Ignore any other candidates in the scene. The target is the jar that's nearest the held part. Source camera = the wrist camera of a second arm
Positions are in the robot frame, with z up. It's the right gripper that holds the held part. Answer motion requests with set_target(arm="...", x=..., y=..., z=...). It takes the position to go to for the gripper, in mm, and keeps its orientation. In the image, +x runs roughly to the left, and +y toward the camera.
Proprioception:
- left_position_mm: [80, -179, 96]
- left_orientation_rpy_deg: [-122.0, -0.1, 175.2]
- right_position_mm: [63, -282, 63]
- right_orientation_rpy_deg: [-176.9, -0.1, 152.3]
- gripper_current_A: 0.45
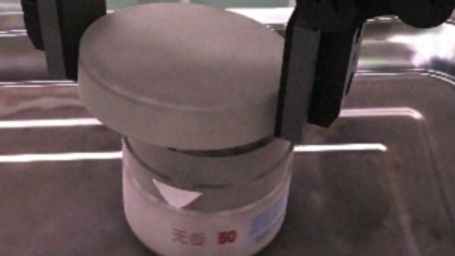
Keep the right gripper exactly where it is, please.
set_target(arm="right", x=63, y=-282, z=63)
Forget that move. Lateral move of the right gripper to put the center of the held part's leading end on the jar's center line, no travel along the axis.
set_target(arm="right", x=55, y=-292, z=63)
